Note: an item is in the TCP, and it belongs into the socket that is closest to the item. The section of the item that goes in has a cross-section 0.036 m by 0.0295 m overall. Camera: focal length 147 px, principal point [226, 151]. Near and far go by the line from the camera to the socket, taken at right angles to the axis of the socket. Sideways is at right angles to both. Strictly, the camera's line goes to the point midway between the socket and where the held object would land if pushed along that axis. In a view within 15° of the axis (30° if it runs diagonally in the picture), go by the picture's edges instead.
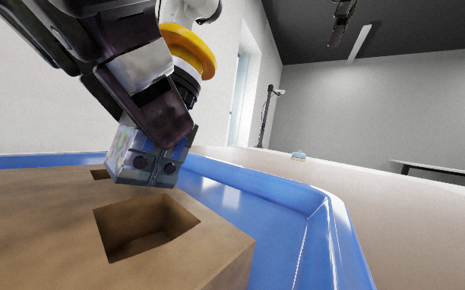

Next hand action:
Tilt the item's back end 16 deg left and 4 deg to the near side, pivoting on its lower end. Shift the item 5.3 mm right and 21.6 mm to the near side. Then push it straight in.

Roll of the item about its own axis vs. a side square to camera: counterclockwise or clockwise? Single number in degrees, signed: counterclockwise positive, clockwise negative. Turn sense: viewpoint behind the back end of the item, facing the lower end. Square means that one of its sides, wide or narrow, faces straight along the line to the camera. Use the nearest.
22

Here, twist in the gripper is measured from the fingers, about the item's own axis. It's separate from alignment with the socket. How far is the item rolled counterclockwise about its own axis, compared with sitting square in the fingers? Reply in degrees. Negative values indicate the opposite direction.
-3
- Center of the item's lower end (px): [138, 176]
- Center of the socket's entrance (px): [147, 215]
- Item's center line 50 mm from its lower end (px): [171, 94]
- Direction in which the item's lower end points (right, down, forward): [-0.34, 0.94, -0.07]
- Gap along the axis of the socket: 11.3 mm
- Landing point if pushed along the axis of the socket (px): [137, 195]
